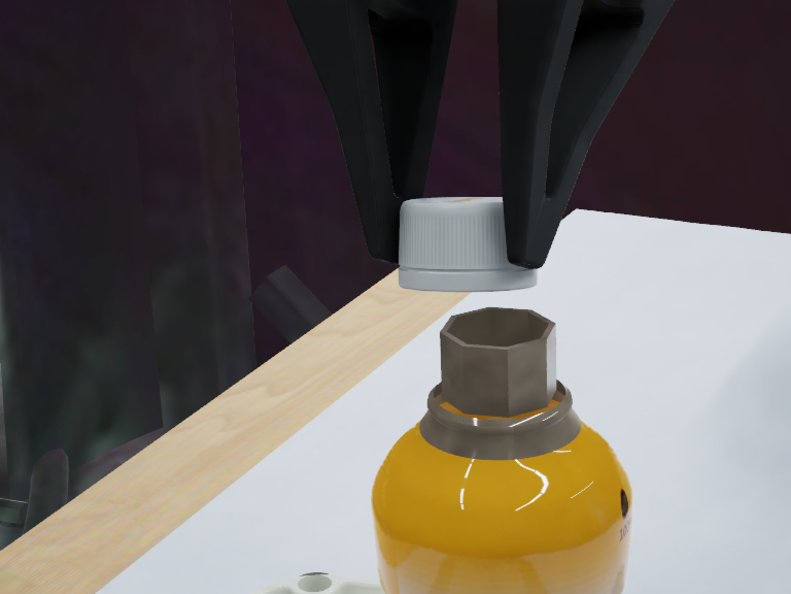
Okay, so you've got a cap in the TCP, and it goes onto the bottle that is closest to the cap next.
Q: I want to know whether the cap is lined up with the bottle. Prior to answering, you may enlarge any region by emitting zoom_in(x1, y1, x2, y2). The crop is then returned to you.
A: zoom_in(300, 210, 570, 480)
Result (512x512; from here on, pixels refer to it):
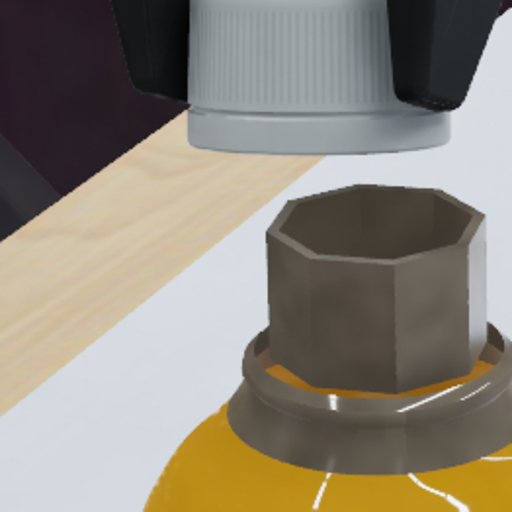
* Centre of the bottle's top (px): (376, 223)
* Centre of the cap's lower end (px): (318, 143)
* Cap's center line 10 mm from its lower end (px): (318, 58)
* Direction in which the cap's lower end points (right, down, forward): [0.01, 0.99, 0.10]
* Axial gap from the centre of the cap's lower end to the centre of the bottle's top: 7 mm
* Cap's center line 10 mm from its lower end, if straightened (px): (316, 63)
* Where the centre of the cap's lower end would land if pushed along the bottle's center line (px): (320, 195)
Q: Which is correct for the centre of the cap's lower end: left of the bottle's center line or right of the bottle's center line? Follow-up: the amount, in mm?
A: 6 mm left
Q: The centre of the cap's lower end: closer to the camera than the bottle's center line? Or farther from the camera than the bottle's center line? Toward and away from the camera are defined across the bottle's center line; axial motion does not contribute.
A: Farther
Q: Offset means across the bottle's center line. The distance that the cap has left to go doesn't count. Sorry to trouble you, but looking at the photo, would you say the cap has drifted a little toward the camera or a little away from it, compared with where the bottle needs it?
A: away
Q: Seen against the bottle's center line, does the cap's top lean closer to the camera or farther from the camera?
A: Farther
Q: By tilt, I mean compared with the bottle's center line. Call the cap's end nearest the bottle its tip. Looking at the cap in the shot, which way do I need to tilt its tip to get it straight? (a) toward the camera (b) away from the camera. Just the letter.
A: b
